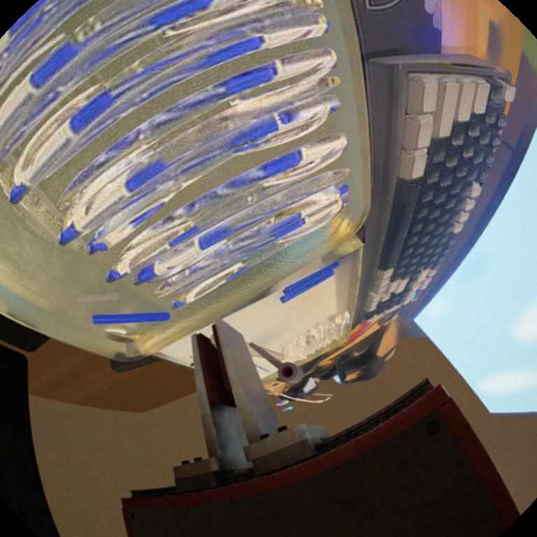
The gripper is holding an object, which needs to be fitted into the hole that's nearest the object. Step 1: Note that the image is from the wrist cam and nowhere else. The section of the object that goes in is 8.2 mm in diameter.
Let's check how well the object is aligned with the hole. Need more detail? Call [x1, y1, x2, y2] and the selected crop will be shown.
[240, 300, 340, 400]
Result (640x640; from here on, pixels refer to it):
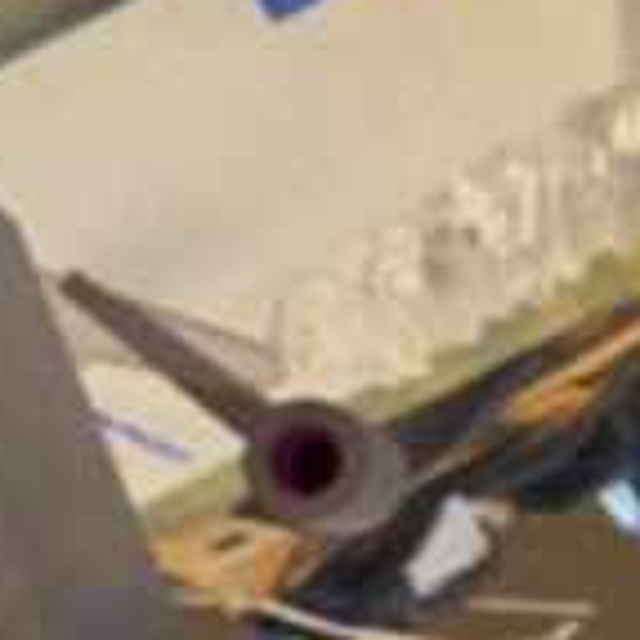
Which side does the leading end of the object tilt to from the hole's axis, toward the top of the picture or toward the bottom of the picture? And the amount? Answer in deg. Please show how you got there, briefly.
Leading end at [278, 373]
50 mm back along its center line: [164, 343]
If it were straight, that would be at [189, 322]
The difference has a component of 19.5 px toward the bottom of the picture
At about 7.19 px/mm, that's 19.5 / 7.19 = 2.7 mm
Its rear end leans asin(2.7 / 50) = 3° that way, so its leading end points toward the top of the picture
Answer: Up, 3°
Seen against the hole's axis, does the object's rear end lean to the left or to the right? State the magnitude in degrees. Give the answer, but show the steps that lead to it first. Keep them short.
Leading end at [278, 373]
50 mm back along its center line: [164, 343]
If it were straight, that would be at [189, 322]
The difference has a component of 25.4 px to the left
At about 7.13 px/mm, that's 25.4 / 7.13 = 3.6 mm
Its rear end leans asin(3.6 / 50) = 4° that way, so its leading end points to the right
Answer: Left, 4°
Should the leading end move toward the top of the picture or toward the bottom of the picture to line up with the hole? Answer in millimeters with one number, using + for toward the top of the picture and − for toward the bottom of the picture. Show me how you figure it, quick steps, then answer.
Leading end at [278, 373], hole at [304, 460]
Gap along the axis ≈ 11.3 mm
Pushed straight in, it lands at [293, 383]
Its miss has a component of 77.9 px toward the top of the picture
Scale that way ≈ 5.73 px/mm
Offset = 77.9 / 5.73 = 13.6 mm
Answer: -13.6
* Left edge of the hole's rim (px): [269, 461]
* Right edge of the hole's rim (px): [339, 458]
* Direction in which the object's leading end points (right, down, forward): [0.36, 0.42, 0.84]
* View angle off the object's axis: 18°
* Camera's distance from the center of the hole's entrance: 26.9 cm
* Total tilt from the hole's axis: 5°
